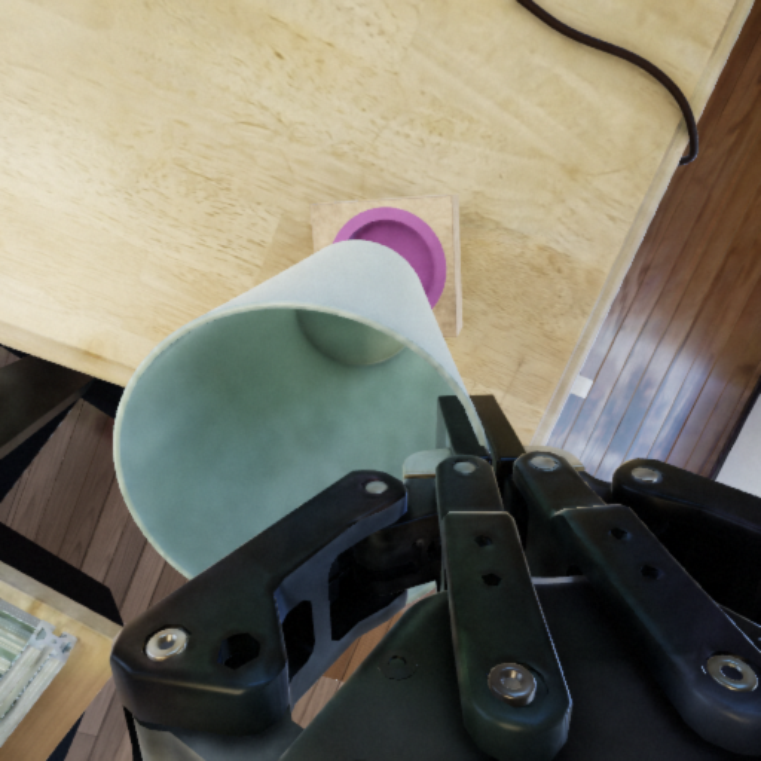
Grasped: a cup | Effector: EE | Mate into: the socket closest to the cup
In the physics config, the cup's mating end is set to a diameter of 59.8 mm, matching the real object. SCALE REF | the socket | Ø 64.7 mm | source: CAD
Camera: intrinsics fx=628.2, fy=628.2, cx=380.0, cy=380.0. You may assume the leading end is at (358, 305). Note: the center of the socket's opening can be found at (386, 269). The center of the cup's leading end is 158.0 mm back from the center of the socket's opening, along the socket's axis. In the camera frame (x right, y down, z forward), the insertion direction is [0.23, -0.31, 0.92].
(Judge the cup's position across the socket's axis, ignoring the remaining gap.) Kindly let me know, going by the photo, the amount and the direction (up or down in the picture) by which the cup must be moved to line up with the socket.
Down, 8.8 mm

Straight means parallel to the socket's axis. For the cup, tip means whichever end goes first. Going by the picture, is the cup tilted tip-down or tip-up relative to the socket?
tip-up

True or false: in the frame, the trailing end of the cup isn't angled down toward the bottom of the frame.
False
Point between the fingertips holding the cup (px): (463, 427)
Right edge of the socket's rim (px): (434, 271)
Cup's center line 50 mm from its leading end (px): (343, 351)
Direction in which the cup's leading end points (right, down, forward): [0.08, -0.43, 0.90]
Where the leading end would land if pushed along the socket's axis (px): (422, 257)
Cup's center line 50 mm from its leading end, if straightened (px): (320, 334)
